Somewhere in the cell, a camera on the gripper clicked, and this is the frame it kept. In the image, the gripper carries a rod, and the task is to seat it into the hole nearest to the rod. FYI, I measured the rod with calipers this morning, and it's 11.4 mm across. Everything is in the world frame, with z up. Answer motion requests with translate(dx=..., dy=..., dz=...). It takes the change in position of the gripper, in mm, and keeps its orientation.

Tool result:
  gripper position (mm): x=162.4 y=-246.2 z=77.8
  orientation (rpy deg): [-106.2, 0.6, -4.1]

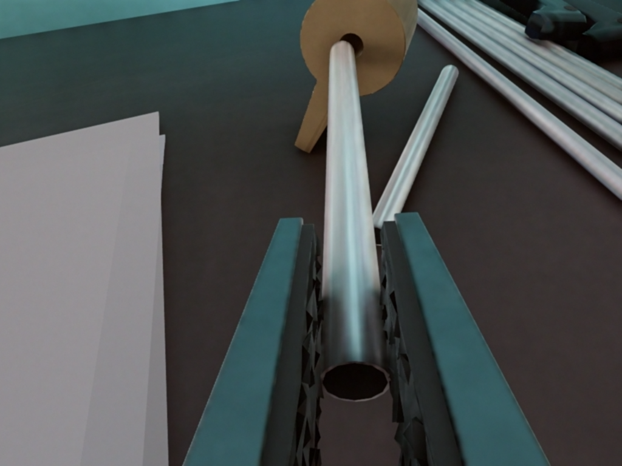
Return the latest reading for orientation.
[-106.2, 0.6, -4.1]
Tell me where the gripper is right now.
x=162.4 y=-246.2 z=77.8
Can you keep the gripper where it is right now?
translate(dx=0.0, dy=0.0, dz=0.0)
